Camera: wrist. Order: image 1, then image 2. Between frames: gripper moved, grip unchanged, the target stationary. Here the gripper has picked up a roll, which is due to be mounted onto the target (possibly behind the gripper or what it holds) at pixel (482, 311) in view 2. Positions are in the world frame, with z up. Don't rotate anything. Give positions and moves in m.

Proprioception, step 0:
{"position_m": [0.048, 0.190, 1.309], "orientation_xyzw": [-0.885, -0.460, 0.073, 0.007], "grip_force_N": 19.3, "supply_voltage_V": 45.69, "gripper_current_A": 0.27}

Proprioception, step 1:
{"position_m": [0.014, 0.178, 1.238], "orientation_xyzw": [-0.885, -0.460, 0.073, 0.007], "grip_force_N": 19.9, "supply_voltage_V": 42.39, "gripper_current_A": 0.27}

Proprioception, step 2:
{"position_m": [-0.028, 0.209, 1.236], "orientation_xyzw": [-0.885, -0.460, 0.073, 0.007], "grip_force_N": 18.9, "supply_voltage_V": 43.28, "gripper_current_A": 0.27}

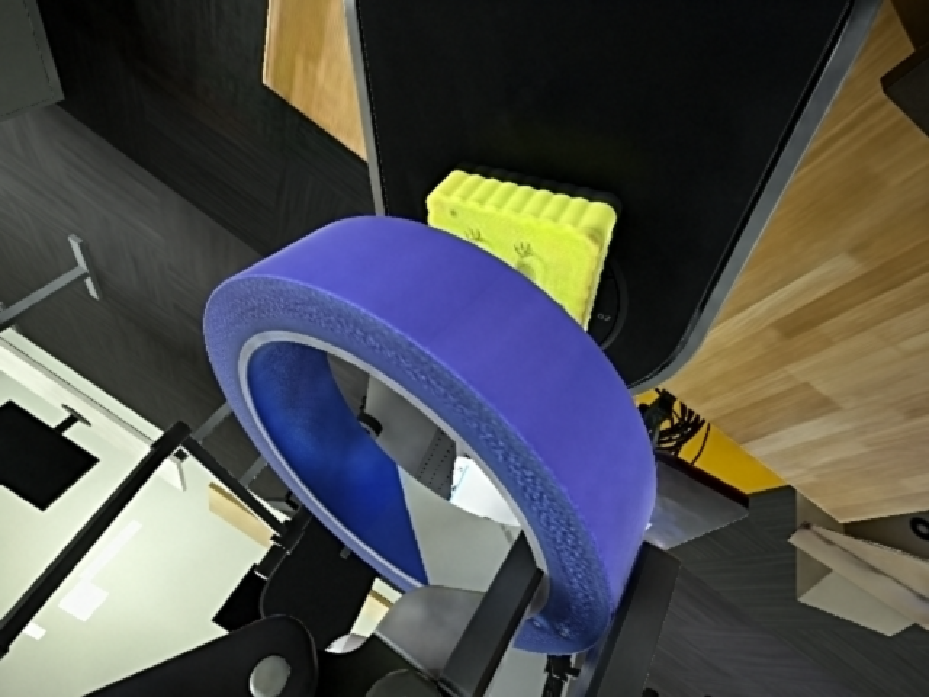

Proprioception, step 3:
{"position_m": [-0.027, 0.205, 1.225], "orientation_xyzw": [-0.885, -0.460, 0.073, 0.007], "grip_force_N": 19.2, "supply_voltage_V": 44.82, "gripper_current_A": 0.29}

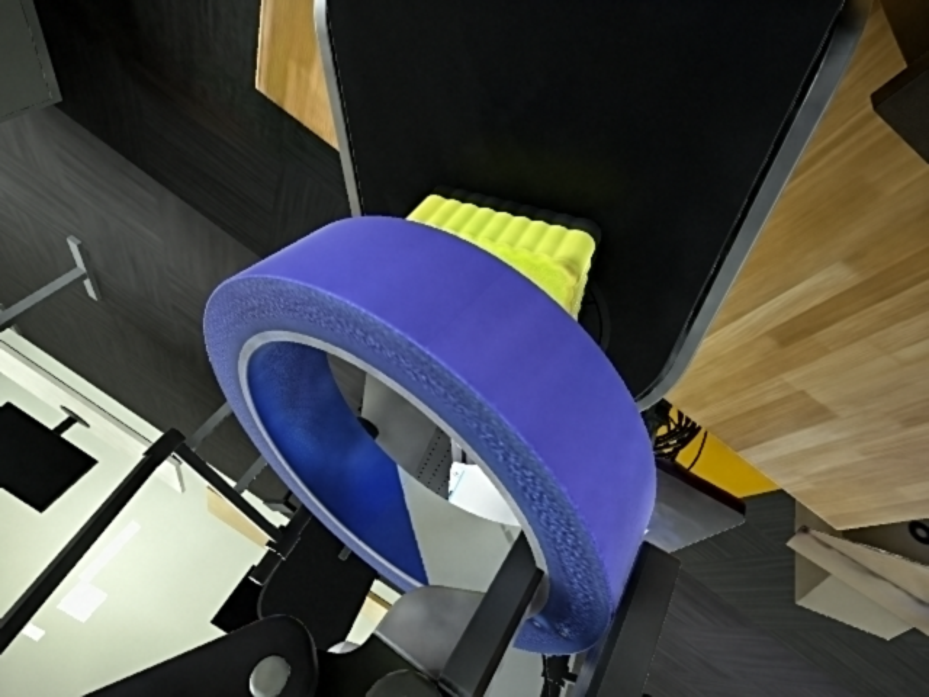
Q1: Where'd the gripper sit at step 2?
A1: [-0.028, 0.209, 1.236]

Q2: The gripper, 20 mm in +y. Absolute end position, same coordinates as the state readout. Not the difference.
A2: [-0.027, 0.225, 1.225]
